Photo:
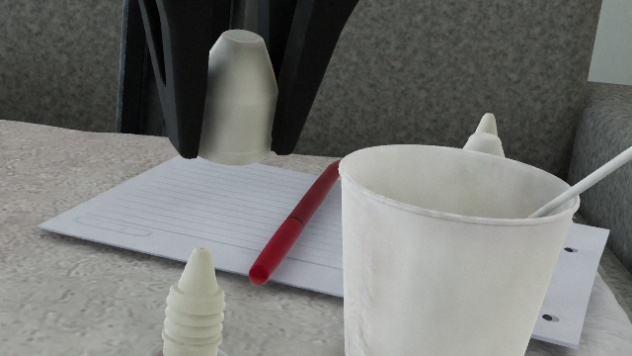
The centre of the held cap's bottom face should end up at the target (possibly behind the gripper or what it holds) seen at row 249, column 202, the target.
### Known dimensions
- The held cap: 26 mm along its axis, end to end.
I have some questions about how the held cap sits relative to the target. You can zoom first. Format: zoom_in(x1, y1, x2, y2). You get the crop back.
zoom_in(10, 10, 350, 350)
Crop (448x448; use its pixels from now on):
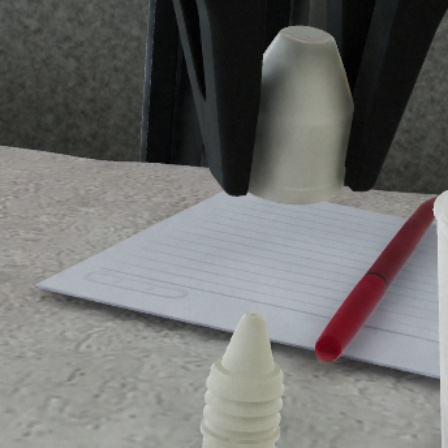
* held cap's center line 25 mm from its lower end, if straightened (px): (299, 29)
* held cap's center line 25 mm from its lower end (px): (306, 39)
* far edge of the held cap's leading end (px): (288, 150)
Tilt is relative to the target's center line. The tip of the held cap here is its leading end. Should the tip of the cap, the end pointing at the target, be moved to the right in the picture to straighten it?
Yes
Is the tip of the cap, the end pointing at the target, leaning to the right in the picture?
No
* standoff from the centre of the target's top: 25 mm
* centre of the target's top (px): (253, 315)
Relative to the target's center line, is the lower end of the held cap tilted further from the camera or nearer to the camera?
further
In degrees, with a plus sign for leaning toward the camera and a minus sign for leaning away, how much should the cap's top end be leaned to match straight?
-13°
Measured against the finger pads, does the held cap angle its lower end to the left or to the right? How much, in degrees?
left, 2°
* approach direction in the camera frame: [-0.11, 0.95, 0.29]
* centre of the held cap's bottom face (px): (286, 176)
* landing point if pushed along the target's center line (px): (273, 313)
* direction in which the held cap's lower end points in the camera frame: [-0.17, 0.86, 0.49]
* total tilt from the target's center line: 13°
